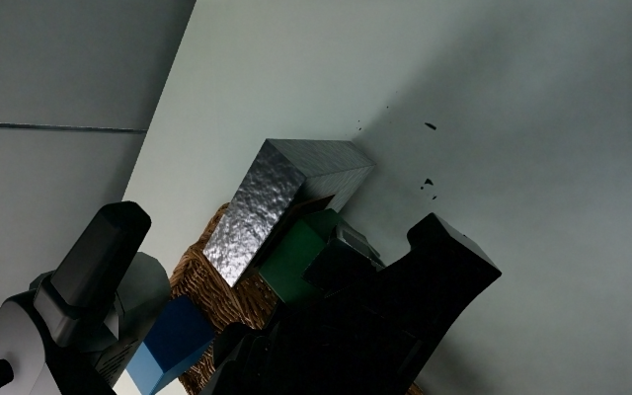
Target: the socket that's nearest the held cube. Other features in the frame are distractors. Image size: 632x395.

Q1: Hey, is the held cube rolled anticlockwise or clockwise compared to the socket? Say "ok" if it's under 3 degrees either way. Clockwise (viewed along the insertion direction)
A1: clockwise
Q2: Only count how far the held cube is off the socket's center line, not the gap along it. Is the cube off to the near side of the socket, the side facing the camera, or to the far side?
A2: far
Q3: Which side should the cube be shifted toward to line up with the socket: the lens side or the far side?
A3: the lens side
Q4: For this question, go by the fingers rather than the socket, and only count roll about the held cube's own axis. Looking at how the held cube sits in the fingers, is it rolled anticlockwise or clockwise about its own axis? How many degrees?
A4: clockwise, 0.8 degrees
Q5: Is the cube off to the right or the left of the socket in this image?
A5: The left
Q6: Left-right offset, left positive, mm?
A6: 3.8 mm
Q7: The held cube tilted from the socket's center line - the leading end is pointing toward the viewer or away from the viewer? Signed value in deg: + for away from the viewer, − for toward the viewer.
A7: -0.3
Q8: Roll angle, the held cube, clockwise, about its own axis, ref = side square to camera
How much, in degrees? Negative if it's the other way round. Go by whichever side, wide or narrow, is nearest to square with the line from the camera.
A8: -28.0
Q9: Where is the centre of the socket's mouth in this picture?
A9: (296, 228)
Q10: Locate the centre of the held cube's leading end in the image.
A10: (296, 236)
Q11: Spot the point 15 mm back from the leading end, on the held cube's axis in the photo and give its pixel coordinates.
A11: (311, 252)
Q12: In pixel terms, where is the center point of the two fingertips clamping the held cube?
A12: (323, 262)
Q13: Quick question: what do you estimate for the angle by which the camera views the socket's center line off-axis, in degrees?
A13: 76.2 degrees
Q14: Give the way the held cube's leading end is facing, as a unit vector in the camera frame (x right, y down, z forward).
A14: [-0.69, -0.67, 0.26]
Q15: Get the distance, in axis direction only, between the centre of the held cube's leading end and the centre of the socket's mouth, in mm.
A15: 1.2 mm
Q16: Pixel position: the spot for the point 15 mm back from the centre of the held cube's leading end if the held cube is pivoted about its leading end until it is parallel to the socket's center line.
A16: (311, 252)
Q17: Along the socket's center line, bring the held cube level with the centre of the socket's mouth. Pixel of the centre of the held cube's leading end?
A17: (295, 235)
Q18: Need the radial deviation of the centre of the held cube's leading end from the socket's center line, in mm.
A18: 11.2 mm
